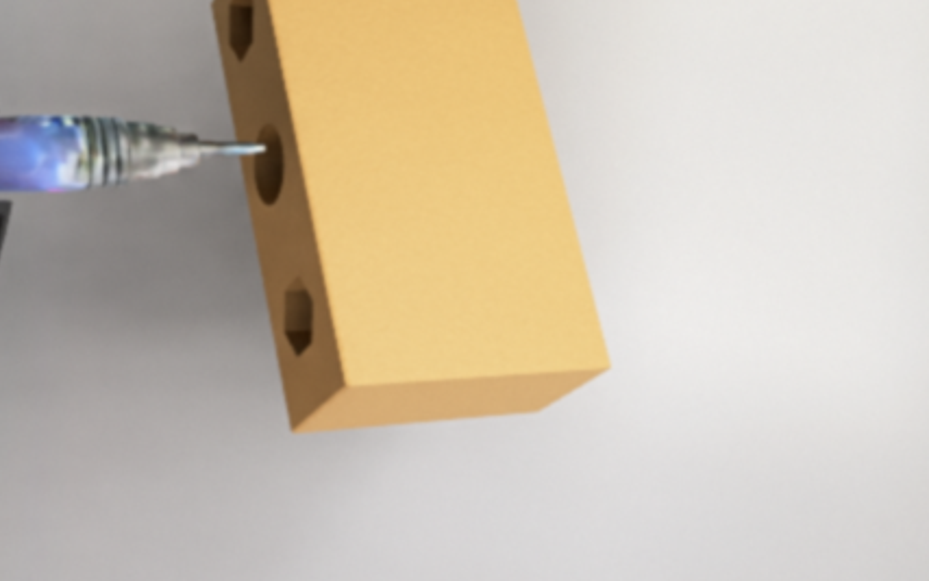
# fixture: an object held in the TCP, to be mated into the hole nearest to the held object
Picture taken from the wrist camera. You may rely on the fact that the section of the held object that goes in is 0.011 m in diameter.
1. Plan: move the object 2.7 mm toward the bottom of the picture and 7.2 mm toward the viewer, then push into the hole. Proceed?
No. That move goes the wrong way. Tilt the object's rear end 3 deg toward the top of the picture and 5 deg toward the viewer, pivoting on its leading end. Move the object 2.7 mm toward the bottom of the picture and 7.2 mm away from the viewer. Then push it straight in.
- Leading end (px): (265, 147)
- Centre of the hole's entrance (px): (268, 164)
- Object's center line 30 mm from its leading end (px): (70, 152)
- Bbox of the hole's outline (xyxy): [254, 123, 283, 205]
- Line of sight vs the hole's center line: 69 deg
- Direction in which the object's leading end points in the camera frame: [0.91, -0.11, 0.41]
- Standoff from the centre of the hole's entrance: 3.4 mm
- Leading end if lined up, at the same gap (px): (249, 164)
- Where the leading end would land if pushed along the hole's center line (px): (285, 148)
